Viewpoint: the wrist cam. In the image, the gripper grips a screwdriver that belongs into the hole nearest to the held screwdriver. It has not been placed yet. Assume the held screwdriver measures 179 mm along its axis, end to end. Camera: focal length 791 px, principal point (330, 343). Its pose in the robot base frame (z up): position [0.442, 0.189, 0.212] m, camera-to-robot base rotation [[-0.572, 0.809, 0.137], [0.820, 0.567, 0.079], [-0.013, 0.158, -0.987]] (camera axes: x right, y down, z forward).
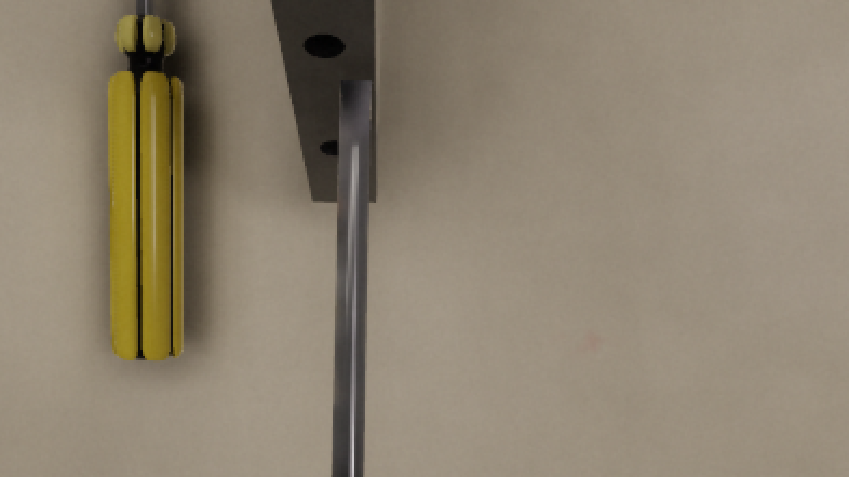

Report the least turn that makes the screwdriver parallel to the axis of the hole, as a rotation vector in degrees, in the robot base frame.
[4, -5, -1]
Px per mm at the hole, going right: 6.2
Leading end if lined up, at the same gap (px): (323, 73)
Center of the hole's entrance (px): (324, 46)
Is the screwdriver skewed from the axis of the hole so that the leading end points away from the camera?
No
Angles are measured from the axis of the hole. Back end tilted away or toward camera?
away
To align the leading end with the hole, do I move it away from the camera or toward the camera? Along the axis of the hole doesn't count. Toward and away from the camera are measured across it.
Toward
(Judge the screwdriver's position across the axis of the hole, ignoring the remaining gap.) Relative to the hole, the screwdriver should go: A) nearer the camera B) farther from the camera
A
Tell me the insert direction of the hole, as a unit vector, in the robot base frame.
[-0.78, -0.50, -0.37]
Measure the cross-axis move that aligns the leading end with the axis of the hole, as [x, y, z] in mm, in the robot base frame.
[2.3, -4.8, 1.8]
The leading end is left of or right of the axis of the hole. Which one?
Right
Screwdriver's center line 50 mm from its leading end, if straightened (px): (345, 387)
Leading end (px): (355, 81)
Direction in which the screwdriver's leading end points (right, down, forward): [0.02, -0.99, 0.10]
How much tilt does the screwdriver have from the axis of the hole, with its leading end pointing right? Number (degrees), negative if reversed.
-1
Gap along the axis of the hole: 4.9 mm
